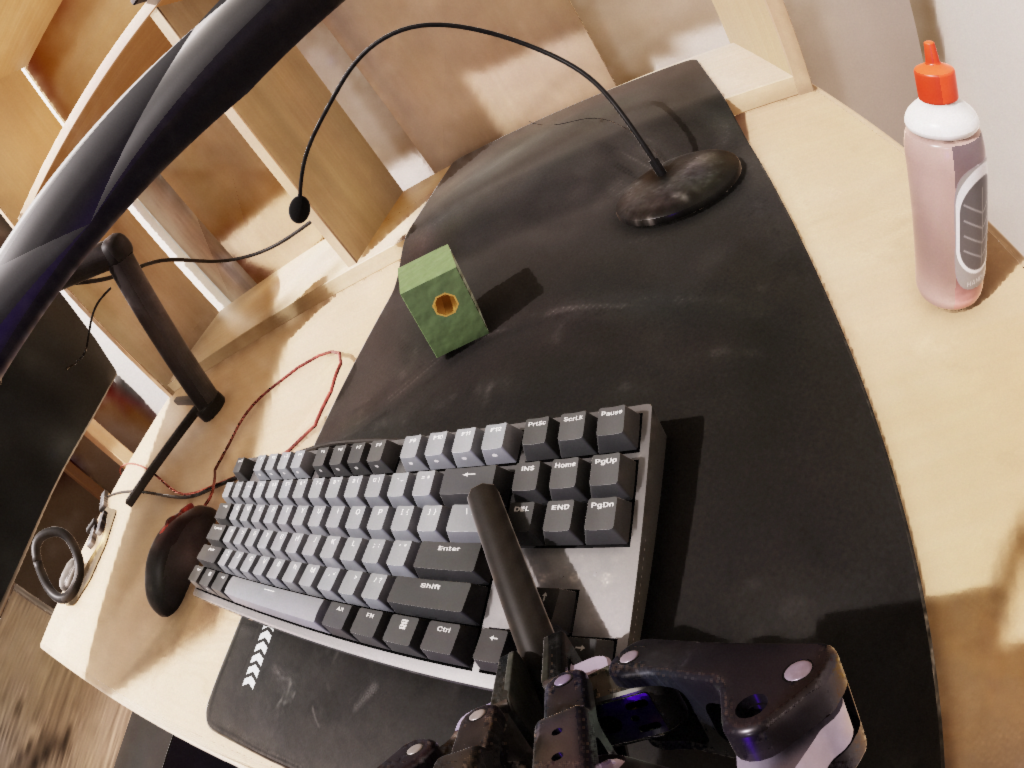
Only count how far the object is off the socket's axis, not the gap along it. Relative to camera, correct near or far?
Near

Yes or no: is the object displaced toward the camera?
No

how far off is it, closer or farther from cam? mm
farther, 4.4 mm

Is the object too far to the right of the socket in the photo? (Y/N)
N

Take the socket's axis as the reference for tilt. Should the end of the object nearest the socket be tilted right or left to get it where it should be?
right

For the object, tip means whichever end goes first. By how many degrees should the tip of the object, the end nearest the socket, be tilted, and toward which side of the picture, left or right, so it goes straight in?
3.3° to the right

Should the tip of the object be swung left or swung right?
It should be swung right.
